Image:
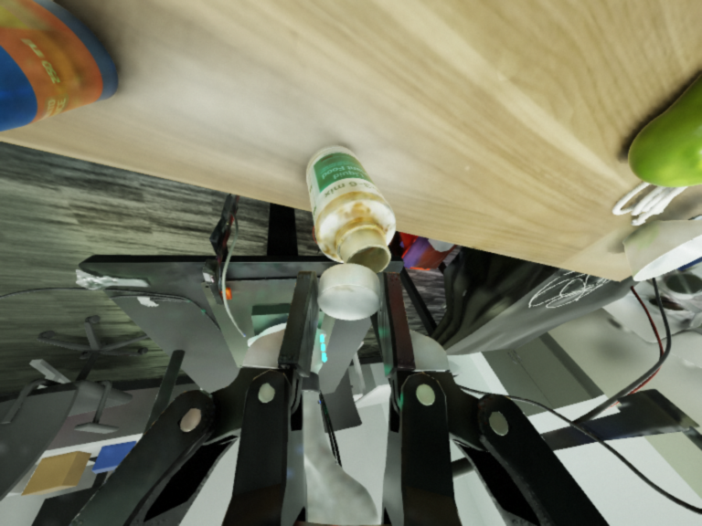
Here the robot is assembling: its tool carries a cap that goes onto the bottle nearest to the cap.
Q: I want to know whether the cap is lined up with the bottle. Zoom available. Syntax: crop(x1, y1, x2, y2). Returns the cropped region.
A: crop(250, 210, 410, 370)
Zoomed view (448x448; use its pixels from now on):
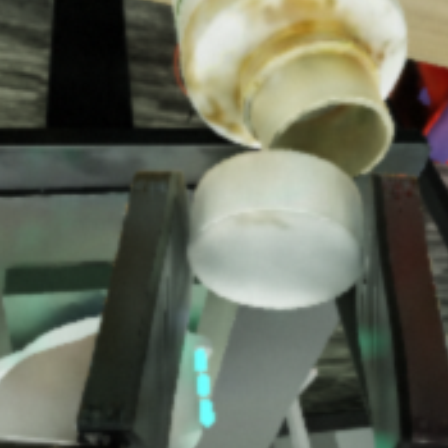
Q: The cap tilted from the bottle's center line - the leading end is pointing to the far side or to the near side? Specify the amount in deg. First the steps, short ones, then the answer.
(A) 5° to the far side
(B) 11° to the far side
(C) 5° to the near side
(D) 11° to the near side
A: Leading end at [277, 206]
10 mm back along its center line: [275, 258]
If it were straight, that would be at [292, 257]
The difference has a component of 2.9 px to the near side
At about 3.58 px/mm, that's 2.9 / 3.58 = 0.8 mm
Its back end leans asin(0.8 / 10) = 5° that way, so its leading end points to the far side
Answer: A
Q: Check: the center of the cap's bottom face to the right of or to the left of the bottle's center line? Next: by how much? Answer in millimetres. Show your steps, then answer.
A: Leading end at [277, 206], bottle at [331, 148]
Gap along the axis ≈ 4.4 mm
Pushed straight on, it lands at [271, 185]
Its miss has a component of 68.4 px left
Scale that way ≈ 6.1 px/mm
Offset = 68.4 / 6.1 = 11.2 mm
Answer: 11.2 mm left
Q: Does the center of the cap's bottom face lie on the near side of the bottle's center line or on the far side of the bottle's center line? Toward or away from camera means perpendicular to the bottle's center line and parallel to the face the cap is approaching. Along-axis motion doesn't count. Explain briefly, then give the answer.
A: Leading end at [277, 206], bottle at [331, 148]
Gap along the axis ≈ 4.4 mm
Pushed straight on, it lands at [271, 185]
Its miss has a component of 16.1 px to the far side
Scale that way ≈ 3.88 px/mm
Offset = 16.1 / 3.88 = 4.1 mm
Answer: far side
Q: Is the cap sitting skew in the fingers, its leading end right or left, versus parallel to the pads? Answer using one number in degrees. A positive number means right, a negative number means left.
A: 1
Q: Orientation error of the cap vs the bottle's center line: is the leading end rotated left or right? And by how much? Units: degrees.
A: 14° right
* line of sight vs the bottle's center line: 50°
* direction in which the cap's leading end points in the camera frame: [0.03, -0.71, 0.70]
